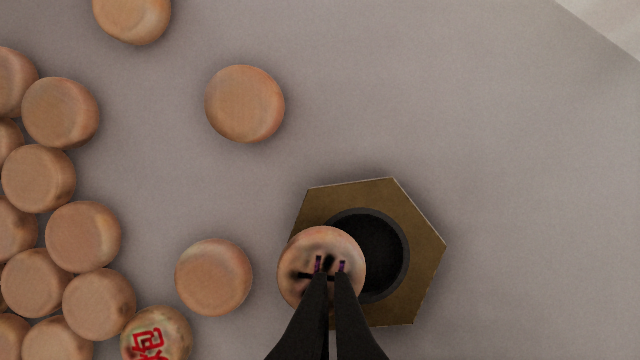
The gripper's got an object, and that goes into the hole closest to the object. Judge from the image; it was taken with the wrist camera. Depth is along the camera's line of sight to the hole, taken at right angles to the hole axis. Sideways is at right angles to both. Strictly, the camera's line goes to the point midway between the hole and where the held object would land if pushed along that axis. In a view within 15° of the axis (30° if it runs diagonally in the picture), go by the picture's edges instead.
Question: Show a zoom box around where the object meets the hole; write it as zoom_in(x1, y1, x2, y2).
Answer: zoom_in(160, 80, 440, 360)
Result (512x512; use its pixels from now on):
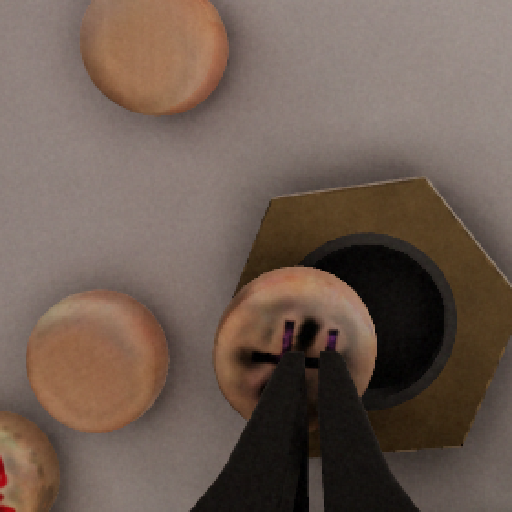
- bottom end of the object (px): (295, 338)
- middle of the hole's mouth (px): (365, 322)
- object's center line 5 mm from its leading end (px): (294, 348)
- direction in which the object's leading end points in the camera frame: [0.03, -0.14, 0.99]
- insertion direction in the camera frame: [0.17, -0.06, 0.98]
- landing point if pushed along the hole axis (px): (301, 329)
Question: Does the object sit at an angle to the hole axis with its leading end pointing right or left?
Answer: left
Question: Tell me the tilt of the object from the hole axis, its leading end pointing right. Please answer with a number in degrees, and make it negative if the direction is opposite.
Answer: -9
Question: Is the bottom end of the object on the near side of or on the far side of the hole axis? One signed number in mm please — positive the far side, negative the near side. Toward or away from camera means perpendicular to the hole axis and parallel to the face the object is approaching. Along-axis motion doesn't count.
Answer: 7.0
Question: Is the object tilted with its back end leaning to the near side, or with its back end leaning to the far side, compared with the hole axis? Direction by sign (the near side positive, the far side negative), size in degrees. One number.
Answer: 0
